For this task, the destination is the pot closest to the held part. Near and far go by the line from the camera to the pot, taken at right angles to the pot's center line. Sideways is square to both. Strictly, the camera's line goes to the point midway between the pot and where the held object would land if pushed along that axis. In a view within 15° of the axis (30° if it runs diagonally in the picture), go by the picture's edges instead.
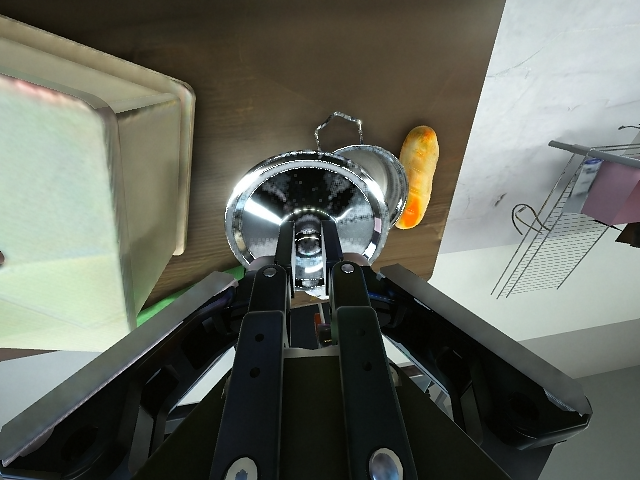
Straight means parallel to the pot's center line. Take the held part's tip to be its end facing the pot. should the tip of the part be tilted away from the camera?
no
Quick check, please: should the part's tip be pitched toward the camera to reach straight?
Yes
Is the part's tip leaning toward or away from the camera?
It's leaning away from the camera.
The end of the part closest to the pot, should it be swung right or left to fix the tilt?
It should be swung left.
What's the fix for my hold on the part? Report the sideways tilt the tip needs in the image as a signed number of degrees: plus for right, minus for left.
-4.9°
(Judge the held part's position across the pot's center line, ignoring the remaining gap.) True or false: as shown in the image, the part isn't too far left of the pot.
False
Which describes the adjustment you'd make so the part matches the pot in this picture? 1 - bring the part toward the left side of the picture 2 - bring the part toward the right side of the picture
2
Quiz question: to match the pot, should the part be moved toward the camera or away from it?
Away from it
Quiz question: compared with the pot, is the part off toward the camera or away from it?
Toward it
